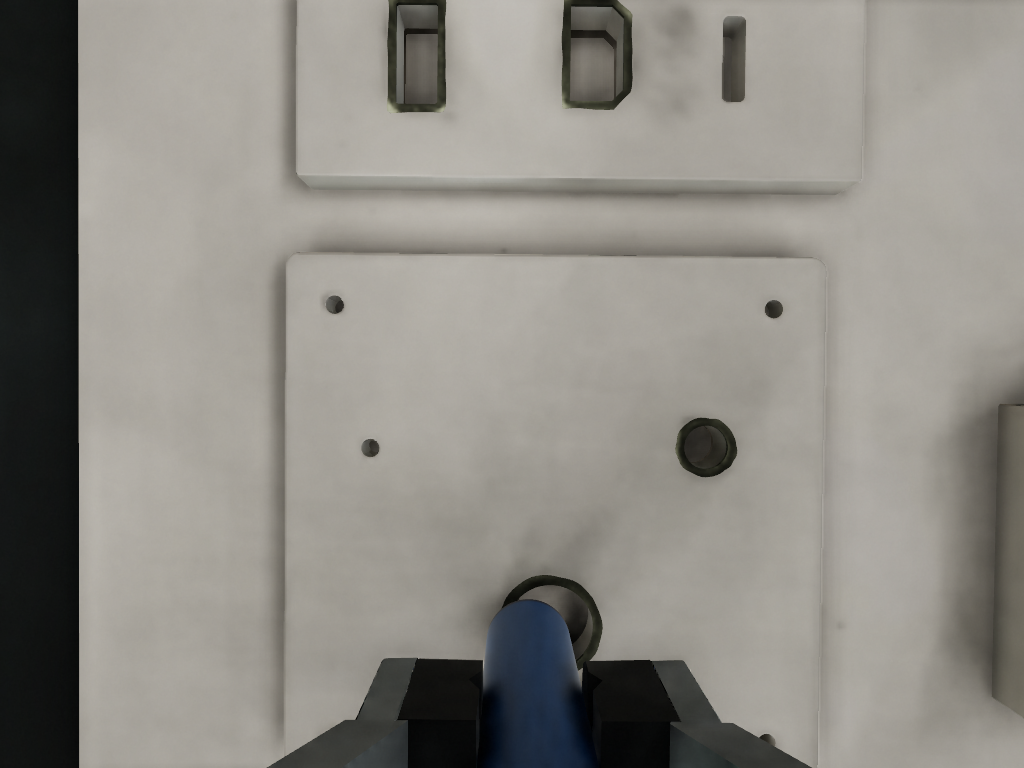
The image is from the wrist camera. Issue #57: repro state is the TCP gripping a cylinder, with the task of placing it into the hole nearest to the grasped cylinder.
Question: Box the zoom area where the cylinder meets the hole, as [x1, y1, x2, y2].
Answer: [350, 428, 690, 768]
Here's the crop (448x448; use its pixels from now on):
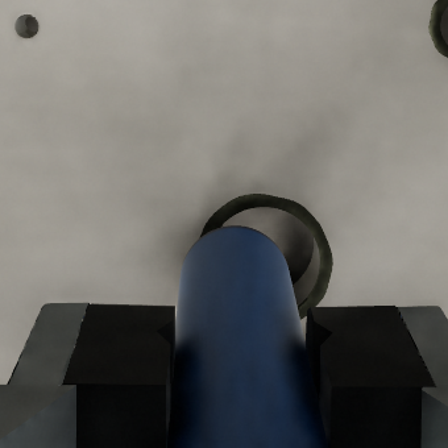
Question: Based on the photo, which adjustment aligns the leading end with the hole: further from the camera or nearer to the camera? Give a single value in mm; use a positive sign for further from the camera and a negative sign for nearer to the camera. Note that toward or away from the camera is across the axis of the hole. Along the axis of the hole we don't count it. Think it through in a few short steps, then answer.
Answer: Leading end at (234, 278), hole at (263, 263)
Gap along the axis ≈ 7.9 mm
Pushed straight in, it lands at (233, 254)
Its miss has a component of 12.1 px nearer to the camera
Scale that way ≈ 6.33 px/mm
Offset = 12.1 / 6.33 = 1.9 mm
So: +1.9
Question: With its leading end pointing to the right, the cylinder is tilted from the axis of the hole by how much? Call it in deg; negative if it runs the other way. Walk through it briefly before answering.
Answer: Leading end at (234, 278)
30 mm back along its center line: (243, 410)
If it were straight, that would be at (243, 412)
The difference has a component of 0.5 px to the right
At about 9.48 px/mm, that's 0.5 / 9.48 = 0.1 mm
Its rear end leans asin(0.1 / 30) = 0° that way
So: 0
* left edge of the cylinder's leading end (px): (180, 284)
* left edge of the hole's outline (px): (206, 270)
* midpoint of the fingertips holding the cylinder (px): (240, 359)
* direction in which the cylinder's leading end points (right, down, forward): [0.00, -0.01, 1.00]
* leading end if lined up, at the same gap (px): (267, 288)
